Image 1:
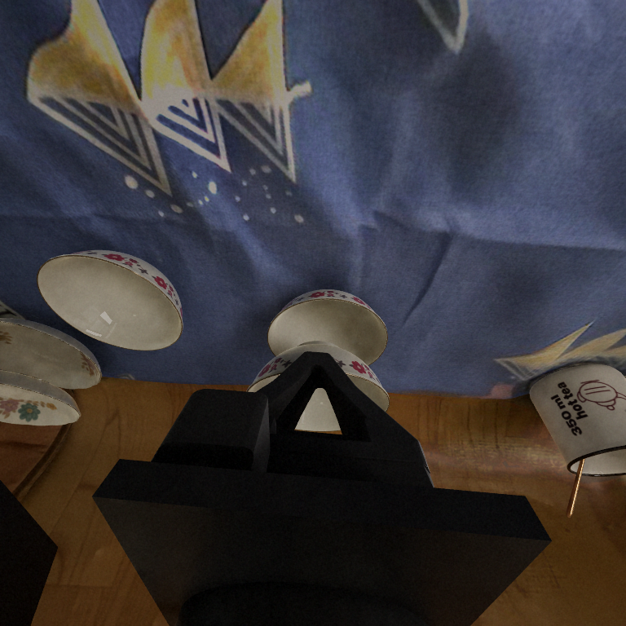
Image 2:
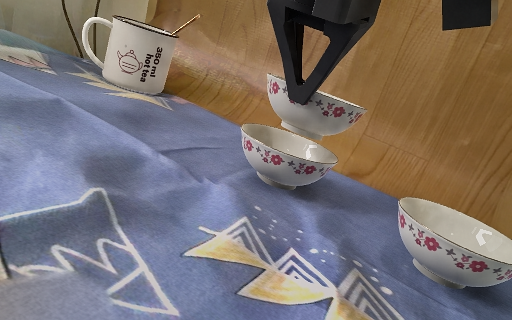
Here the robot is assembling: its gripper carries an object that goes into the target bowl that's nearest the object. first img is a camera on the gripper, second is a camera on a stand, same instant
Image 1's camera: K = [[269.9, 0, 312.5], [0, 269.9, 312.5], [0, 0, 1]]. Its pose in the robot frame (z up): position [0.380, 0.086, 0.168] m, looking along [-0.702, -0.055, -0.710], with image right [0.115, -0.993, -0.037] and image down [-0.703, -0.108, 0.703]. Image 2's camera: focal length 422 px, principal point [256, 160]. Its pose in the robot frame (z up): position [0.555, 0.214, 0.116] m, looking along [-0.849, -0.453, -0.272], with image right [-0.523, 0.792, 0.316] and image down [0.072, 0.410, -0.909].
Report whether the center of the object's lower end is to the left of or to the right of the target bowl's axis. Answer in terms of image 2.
right
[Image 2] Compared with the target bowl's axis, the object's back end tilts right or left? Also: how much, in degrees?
right, 1°
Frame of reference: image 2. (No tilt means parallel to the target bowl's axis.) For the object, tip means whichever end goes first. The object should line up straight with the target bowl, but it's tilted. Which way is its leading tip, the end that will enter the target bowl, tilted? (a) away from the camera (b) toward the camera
b
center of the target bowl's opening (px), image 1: [326, 343]
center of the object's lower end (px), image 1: [317, 356]
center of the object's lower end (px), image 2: [301, 132]
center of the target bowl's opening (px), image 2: [289, 142]
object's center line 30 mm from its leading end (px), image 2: [313, 99]
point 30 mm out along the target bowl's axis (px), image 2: [301, 110]
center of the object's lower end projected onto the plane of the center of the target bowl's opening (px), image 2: [296, 145]
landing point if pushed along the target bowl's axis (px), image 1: [318, 343]
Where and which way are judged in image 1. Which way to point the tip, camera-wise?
Away from the camera.
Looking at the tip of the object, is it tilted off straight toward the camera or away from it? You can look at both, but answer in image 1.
Toward
